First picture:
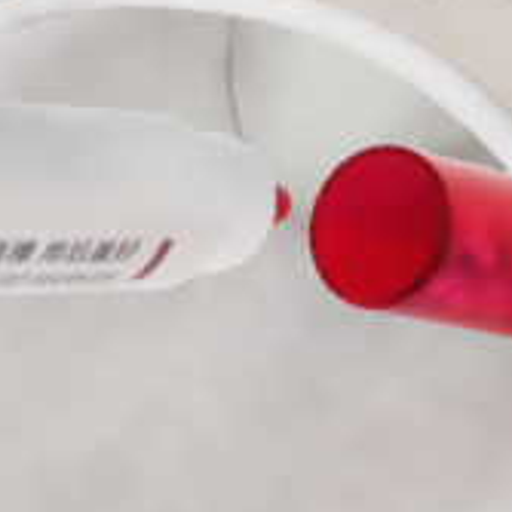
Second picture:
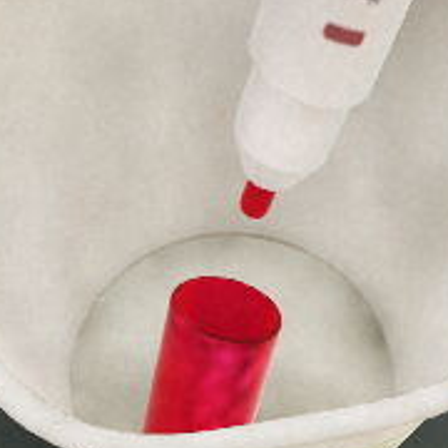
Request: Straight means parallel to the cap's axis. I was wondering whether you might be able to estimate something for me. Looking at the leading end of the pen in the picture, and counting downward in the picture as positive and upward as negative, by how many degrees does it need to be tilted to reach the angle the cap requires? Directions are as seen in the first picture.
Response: +4.9°

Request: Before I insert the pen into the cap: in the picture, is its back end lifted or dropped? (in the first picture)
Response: Dropped

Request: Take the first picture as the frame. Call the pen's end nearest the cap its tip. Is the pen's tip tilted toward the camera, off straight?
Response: No.
